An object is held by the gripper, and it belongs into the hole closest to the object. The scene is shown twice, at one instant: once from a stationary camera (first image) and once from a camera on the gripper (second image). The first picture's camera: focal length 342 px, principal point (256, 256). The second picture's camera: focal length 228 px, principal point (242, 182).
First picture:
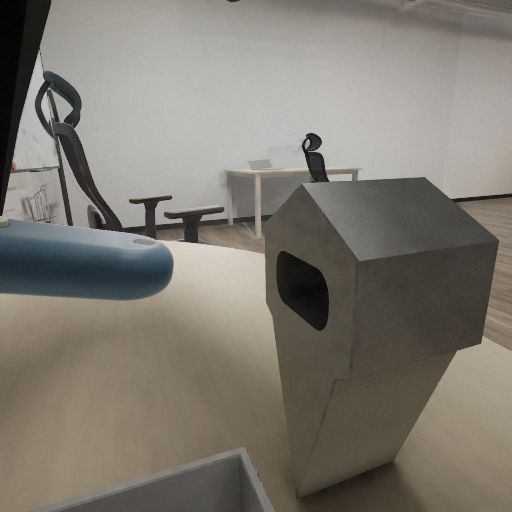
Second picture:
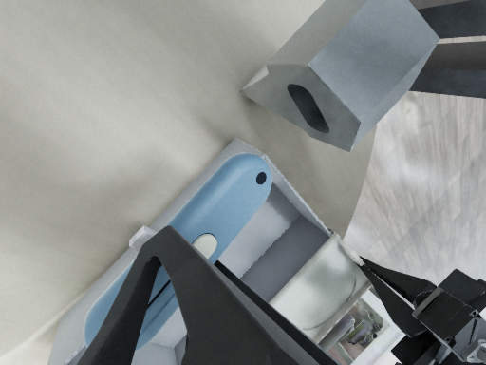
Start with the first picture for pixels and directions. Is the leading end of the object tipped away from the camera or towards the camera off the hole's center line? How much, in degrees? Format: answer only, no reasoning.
Towards, 2°
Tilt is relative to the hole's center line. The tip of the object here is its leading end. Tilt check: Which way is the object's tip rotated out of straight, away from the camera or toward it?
The tip is rotated 2° toward the camera.
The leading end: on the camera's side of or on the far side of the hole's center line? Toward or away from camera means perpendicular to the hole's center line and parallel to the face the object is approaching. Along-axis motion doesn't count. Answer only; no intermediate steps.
Far side
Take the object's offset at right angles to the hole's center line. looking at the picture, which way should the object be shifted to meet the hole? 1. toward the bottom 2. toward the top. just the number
1
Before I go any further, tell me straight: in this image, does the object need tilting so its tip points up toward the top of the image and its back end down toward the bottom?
Yes
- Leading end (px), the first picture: (173, 268)
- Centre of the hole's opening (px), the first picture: (298, 287)
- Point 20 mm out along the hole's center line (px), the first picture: (242, 297)
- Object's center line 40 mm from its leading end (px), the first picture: (20, 254)
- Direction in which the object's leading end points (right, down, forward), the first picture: [0.95, 0.11, 0.30]
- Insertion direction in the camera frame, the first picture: [0.93, -0.12, 0.34]
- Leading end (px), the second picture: (263, 161)
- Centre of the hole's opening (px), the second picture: (308, 110)
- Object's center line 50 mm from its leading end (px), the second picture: (195, 239)
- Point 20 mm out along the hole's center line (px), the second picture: (283, 136)
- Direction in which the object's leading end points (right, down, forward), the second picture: [0.64, -0.74, 0.22]
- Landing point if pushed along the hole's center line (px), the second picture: (317, 104)
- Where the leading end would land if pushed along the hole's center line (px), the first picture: (290, 253)
